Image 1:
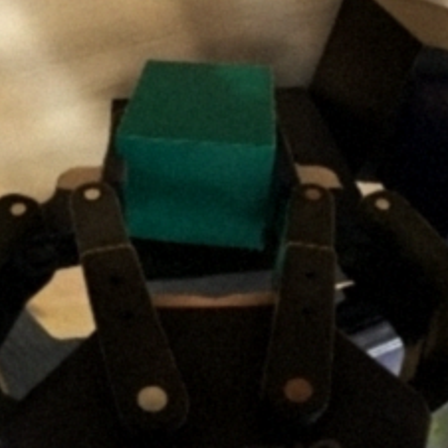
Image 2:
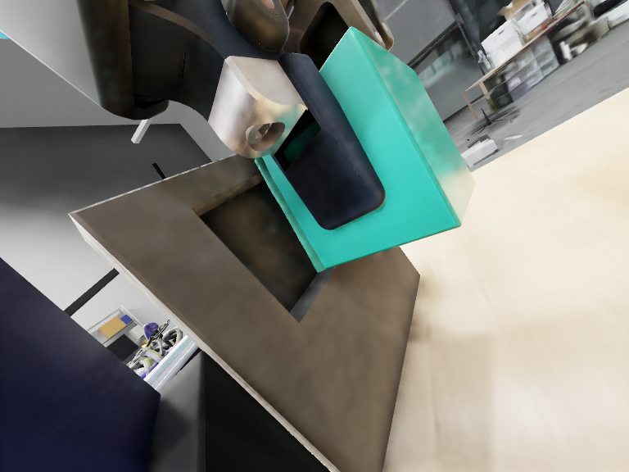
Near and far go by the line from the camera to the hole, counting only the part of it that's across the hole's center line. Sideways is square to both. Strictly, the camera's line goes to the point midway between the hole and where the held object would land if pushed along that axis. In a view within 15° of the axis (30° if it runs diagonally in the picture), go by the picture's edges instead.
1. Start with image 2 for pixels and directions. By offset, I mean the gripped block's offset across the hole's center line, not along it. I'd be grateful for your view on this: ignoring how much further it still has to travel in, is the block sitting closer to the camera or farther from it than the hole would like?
farther
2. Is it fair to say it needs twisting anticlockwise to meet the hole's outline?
Yes
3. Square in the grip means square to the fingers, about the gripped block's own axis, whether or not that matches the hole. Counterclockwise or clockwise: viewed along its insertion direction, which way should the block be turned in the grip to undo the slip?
It should be turned counterclockwise in the grip.
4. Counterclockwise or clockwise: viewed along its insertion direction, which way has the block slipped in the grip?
It has slipped clockwise in the grip.
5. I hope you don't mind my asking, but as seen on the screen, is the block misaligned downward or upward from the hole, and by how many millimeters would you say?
Upward, 1.7 mm
